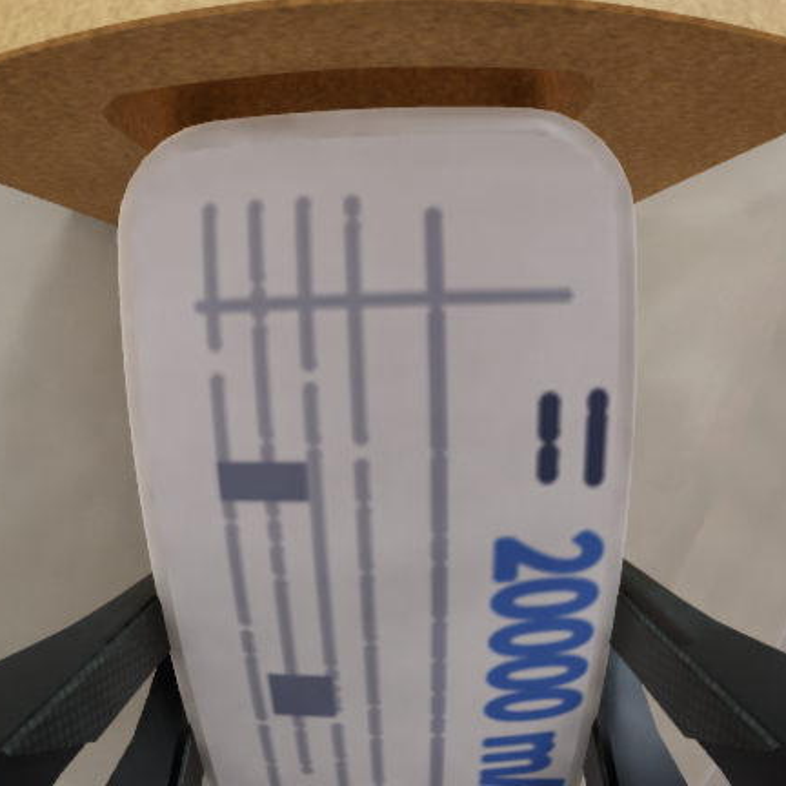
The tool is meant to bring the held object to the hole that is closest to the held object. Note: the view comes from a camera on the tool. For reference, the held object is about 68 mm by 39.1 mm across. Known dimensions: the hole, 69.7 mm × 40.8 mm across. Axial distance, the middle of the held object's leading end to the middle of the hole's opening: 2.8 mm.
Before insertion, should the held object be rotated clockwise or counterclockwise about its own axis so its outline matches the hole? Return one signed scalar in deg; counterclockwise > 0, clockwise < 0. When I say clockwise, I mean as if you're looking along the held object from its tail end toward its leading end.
-2
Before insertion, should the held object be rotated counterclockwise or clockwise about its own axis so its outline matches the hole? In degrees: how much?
clockwise, 2°
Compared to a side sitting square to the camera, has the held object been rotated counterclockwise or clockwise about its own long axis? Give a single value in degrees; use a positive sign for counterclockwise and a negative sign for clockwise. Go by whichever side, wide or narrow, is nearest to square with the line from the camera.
2
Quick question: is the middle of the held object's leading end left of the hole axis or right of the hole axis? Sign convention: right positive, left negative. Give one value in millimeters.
3
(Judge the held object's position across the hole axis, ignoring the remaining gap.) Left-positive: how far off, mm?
-3 mm
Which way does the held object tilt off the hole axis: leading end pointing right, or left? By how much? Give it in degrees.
0°
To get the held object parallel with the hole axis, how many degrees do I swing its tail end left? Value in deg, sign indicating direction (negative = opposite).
0
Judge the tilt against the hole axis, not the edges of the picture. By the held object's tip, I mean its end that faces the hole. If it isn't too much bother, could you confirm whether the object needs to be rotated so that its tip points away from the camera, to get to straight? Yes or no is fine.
Yes
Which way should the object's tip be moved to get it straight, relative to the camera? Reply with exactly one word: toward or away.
away
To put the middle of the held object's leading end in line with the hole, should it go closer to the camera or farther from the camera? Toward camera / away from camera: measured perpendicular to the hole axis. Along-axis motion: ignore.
farther
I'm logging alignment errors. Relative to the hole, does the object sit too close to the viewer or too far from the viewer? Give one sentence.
It sits too close to the viewer.
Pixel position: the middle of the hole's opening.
(351, 124)
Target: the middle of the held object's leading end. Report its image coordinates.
(373, 133)
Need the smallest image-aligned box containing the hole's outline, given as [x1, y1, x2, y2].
[80, 75, 619, 175]
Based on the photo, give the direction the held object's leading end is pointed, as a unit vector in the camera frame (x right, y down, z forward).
[-0.03, -0.99, -0.11]
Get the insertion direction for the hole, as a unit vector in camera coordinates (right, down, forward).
[-0.04, -1.00, -0.04]
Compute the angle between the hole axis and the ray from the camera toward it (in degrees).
70°
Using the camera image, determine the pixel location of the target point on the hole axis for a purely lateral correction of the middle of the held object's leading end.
(352, 141)
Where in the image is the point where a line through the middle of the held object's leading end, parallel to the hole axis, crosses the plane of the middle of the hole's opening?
(372, 116)
